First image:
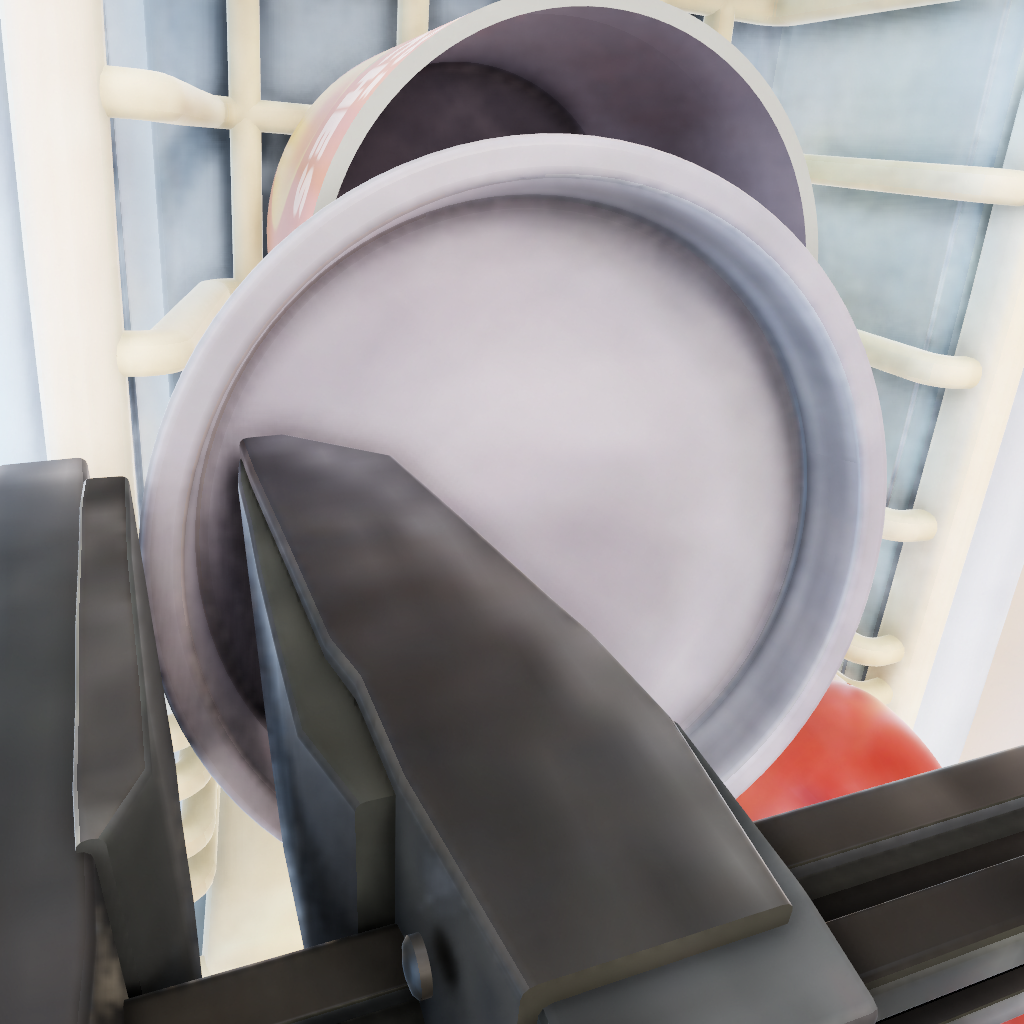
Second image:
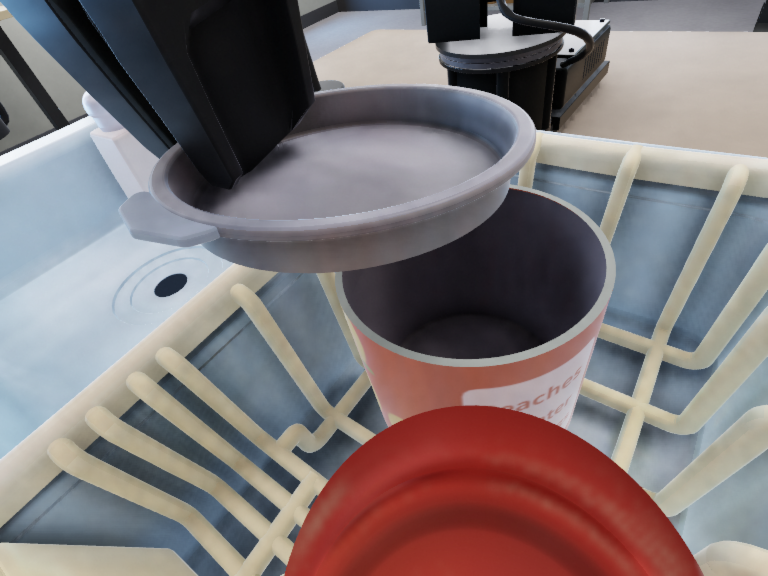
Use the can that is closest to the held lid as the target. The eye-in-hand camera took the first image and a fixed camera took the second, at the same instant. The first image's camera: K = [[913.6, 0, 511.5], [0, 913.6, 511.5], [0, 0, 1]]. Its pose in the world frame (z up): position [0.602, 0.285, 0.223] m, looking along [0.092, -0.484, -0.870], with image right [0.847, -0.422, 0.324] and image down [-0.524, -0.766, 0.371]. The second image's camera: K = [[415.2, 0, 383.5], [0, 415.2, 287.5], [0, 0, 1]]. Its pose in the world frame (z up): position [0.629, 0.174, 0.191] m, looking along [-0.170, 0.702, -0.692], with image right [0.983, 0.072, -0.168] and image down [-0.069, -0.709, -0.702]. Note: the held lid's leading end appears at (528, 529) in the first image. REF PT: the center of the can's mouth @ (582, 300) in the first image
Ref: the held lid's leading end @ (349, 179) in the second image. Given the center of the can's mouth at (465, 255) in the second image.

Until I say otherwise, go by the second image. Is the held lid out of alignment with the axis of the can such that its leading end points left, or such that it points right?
left
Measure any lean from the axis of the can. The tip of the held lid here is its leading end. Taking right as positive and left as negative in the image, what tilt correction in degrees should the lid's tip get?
4°
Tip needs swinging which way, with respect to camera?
Away from the camera.
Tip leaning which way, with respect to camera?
Toward the camera.
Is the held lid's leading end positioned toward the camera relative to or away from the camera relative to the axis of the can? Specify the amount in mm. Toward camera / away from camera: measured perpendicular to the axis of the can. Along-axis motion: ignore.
toward, 4.1 mm
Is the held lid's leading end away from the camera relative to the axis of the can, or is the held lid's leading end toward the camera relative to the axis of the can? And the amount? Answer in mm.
toward, 4.1 mm
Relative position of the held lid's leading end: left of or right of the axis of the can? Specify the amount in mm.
left, 21.8 mm
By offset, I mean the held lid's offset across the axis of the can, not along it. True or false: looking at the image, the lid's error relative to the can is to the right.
False
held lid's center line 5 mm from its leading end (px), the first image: (548, 545)
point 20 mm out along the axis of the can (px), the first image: (663, 335)
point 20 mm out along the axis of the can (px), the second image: (462, 180)
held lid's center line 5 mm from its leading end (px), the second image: (344, 153)
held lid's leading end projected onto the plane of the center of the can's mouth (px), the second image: (375, 280)
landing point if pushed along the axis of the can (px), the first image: (450, 440)
